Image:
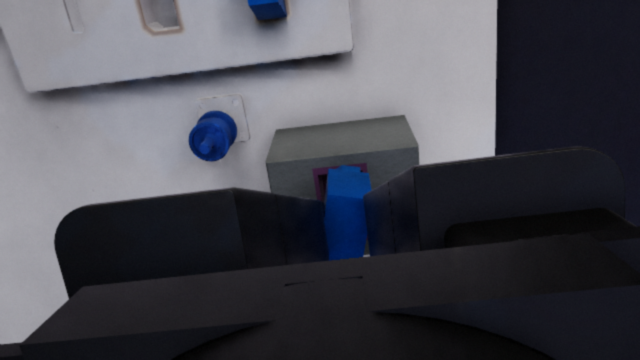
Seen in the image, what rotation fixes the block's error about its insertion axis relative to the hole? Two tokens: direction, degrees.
anticlockwise 14
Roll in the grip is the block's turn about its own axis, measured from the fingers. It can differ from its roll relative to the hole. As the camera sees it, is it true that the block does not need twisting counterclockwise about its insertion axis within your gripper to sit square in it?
No
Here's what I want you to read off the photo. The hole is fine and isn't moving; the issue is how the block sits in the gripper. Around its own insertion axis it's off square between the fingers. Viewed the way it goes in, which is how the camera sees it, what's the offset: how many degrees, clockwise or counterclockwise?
15 degrees clockwise
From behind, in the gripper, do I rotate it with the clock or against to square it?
against
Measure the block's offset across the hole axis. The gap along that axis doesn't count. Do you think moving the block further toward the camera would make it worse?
Yes
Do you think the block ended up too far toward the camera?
Yes
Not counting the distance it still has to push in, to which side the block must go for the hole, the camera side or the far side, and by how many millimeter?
To the far side, 6.9 mm.
